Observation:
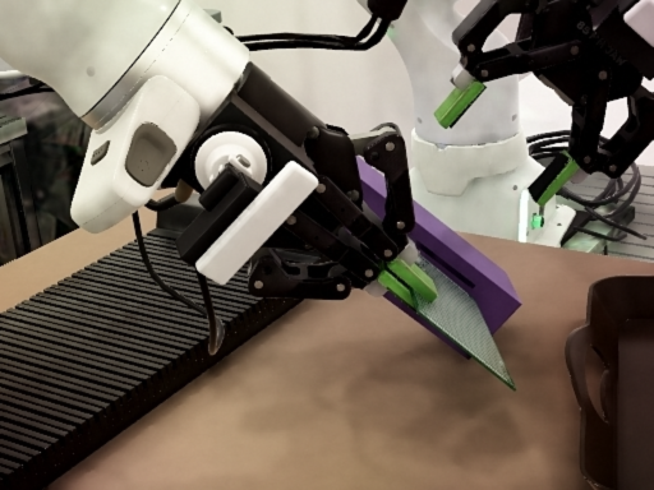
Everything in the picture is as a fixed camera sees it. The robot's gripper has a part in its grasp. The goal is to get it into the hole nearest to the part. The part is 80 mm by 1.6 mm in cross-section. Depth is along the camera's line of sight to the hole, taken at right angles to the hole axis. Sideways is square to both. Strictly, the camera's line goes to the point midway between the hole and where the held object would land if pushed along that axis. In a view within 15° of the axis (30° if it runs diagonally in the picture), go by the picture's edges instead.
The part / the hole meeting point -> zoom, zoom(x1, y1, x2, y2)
zoom(300, 120, 560, 380)
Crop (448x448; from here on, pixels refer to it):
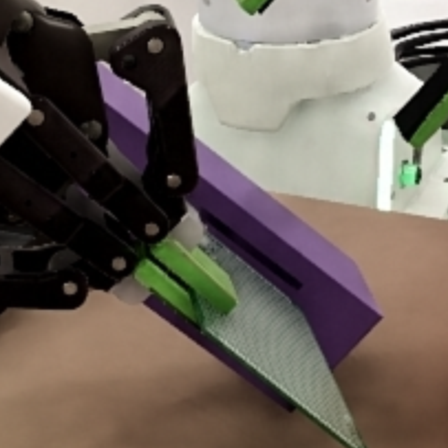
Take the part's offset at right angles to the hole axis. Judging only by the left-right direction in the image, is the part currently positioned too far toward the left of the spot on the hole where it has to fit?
Yes
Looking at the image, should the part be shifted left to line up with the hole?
No
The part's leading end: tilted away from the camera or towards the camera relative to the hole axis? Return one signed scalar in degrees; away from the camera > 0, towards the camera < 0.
-2
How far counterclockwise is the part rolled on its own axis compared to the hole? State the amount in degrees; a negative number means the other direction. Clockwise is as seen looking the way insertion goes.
-2
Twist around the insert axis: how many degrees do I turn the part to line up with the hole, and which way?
2°, counterclockwise
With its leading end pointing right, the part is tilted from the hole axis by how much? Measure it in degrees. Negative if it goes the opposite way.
-1
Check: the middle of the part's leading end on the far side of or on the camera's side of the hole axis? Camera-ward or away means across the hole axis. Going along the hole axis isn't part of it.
Camera's side
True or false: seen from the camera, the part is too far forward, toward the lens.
True
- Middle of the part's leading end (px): [227, 249]
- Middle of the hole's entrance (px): [224, 229]
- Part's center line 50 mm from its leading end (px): [251, 307]
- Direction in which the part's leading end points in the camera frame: [-0.09, -0.40, 0.91]
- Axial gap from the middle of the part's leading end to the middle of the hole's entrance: 25 mm
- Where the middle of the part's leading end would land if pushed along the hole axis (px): [218, 224]
